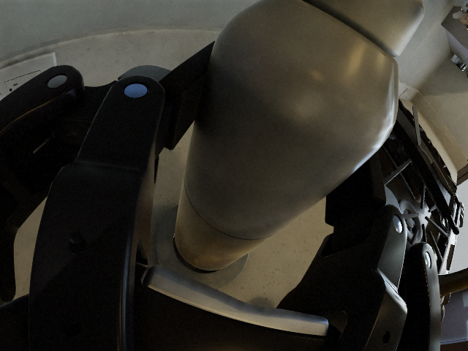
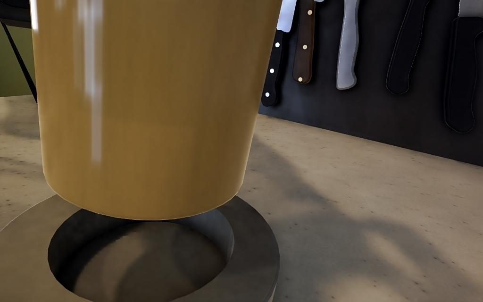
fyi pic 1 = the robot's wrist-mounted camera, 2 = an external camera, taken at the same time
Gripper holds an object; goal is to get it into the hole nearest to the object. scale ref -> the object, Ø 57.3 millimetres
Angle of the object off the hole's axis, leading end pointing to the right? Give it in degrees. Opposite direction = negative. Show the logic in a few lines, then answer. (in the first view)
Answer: Leading end at (209, 236)
50 mm back along its center line: (224, 213)
If it were straight, that would be at (225, 217)
The difference has a component of 1.1 px to the left
At about 1.56 px/mm, that's 1.1 / 1.56 = 0.7 mm
Its top leans asin(0.7 / 50) = 1° that way, so its leading end points to the right
=> 1
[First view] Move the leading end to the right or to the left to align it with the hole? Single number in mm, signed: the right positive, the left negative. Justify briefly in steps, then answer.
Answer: Leading end at (209, 236), hole at (204, 242)
Gap along the axis ≈ 24.6 mm
Pushed straight in, it lands at (203, 243)
Its miss has a component of 0.5 px to the left
Scale that way ≈ 1.05 px/mm
Offset = 0.5 / 1.05 = 0.5 mm
=> 0.5
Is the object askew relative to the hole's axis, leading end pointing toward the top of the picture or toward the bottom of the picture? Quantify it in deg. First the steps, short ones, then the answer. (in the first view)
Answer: Leading end at (209, 236)
50 mm back along its center line: (224, 213)
If it were straight, that would be at (225, 217)
The difference has a component of 3.8 px toward the top of the picture
At about 1.49 px/mm, that's 3.8 / 1.49 = 2.6 mm
Its top leans asin(2.6 / 50) = 3° that way, so its leading end points toward the bottom of the picture
=> 3° down
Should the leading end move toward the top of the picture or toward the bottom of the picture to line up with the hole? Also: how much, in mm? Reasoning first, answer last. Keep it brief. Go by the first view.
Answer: Leading end at (209, 236), hole at (204, 242)
Gap along the axis ≈ 24.6 mm
Pushed straight in, it lands at (203, 243)
Its miss has a component of 0.6 px toward the bottom of the picture
Scale that way ≈ 1.02 px/mm
Offset = 0.6 / 1.02 = 0.6 mm
=> 0.6 mm up
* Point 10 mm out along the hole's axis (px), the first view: (206, 240)
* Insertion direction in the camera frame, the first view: [-0.31, 0.50, 0.81]
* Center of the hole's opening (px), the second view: (150, 232)
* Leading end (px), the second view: (153, 166)
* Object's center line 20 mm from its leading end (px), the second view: (159, 105)
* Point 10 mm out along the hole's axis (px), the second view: (151, 207)
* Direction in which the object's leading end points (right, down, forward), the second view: [-0.19, 0.91, 0.37]
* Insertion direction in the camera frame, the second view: [-0.15, 0.93, 0.34]
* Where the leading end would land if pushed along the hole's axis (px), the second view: (151, 231)
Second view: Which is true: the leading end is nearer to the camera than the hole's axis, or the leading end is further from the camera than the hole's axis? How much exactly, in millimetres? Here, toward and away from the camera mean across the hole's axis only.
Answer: 0.7 mm further
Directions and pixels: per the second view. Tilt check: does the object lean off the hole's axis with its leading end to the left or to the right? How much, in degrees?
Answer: 2° left
